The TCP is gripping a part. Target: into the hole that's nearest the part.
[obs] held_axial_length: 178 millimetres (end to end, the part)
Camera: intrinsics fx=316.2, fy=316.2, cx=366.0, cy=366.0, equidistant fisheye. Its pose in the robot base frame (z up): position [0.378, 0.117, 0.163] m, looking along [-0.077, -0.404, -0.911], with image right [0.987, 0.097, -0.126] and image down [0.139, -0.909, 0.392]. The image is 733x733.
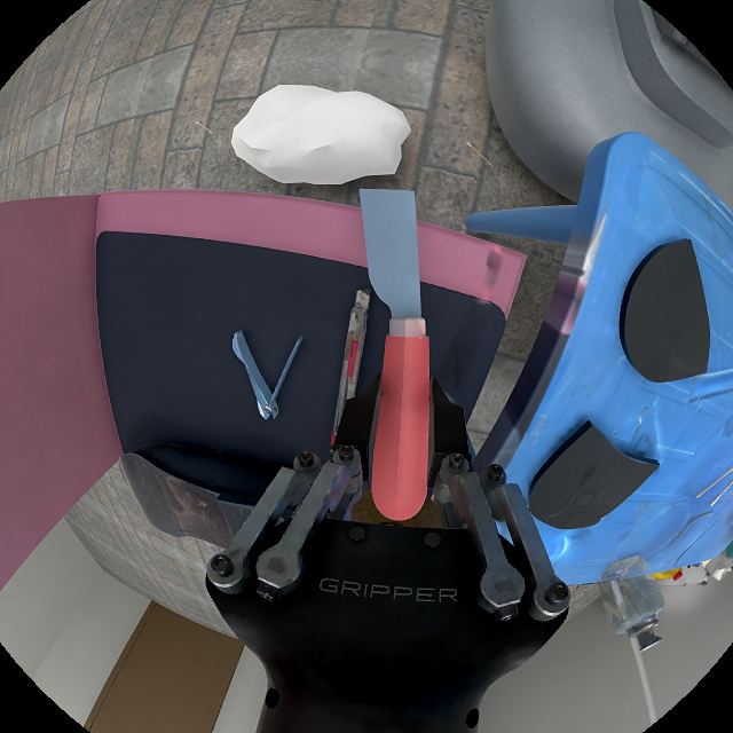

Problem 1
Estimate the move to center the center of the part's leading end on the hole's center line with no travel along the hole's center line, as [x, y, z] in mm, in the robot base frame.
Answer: [2.4, -0.1, -2.3]
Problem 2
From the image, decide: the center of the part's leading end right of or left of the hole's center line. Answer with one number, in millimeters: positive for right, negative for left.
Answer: -2.0
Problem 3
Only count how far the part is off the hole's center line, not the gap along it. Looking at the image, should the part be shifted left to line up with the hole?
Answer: No
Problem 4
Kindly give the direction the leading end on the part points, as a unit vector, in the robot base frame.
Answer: [0.13, -0.97, 0.20]
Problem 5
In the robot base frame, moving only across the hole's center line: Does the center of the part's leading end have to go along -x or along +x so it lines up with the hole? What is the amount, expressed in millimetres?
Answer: +x, 2.4 mm
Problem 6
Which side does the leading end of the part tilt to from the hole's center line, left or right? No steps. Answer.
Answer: Right
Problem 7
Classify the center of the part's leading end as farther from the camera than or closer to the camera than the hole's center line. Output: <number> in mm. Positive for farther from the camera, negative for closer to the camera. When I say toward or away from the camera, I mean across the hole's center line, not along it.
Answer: -2.7
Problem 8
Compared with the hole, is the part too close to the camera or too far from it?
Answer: Too close
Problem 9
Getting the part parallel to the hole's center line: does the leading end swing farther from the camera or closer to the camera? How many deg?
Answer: Farther, 10.1°
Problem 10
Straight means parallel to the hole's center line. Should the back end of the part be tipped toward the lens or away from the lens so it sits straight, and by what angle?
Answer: Toward the lens, 10.1°
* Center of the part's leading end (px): [397, 514]
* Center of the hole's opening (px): [397, 527]
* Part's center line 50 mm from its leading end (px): [400, 439]
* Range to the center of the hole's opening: 20.7 cm
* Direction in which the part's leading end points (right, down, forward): [0.01, 0.98, 0.20]
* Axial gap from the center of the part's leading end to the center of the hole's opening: 15.2 mm
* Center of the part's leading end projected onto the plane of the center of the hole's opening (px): [393, 529]
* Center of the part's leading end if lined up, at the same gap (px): [401, 512]
